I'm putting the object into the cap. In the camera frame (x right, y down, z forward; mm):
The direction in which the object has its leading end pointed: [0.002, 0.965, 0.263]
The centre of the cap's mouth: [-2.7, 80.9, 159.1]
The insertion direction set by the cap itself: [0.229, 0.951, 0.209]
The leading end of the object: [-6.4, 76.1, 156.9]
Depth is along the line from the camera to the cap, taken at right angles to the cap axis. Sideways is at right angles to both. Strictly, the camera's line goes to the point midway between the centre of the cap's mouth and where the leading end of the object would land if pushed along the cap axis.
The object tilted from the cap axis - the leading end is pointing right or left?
Left
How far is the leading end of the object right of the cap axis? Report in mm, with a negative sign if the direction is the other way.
-2.6
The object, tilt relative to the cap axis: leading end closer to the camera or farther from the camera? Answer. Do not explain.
Farther
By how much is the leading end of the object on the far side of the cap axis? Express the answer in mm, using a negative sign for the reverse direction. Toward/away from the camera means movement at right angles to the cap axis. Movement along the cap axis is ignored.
-0.6
